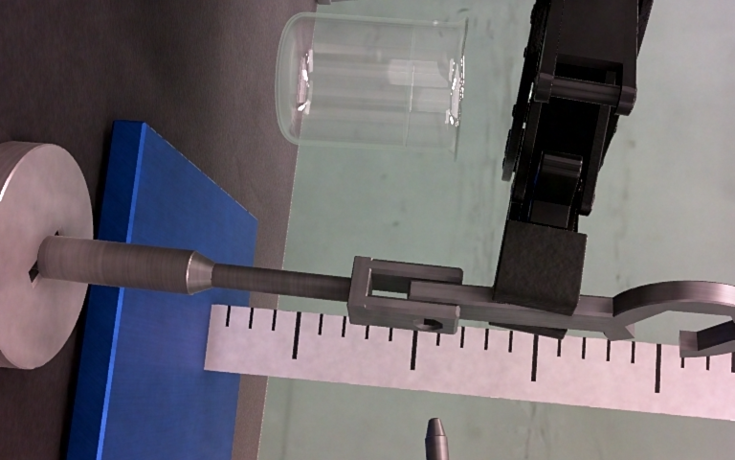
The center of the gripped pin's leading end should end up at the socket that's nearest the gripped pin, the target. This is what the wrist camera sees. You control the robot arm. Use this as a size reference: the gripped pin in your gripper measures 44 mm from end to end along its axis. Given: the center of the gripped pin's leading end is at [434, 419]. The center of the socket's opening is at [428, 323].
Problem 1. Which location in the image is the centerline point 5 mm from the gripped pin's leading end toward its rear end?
[436, 441]

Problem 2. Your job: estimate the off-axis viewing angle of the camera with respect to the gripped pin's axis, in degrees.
76

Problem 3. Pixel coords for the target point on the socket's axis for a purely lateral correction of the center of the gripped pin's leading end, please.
[417, 417]

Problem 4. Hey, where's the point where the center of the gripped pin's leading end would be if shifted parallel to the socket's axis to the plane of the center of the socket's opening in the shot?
[444, 325]

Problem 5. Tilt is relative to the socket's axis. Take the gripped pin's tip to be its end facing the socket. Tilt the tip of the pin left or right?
Right

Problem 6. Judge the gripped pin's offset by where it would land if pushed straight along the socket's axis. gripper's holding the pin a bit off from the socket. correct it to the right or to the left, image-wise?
to the left

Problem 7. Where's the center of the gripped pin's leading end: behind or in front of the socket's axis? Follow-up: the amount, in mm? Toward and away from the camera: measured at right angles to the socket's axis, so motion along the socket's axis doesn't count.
0.3 mm in front
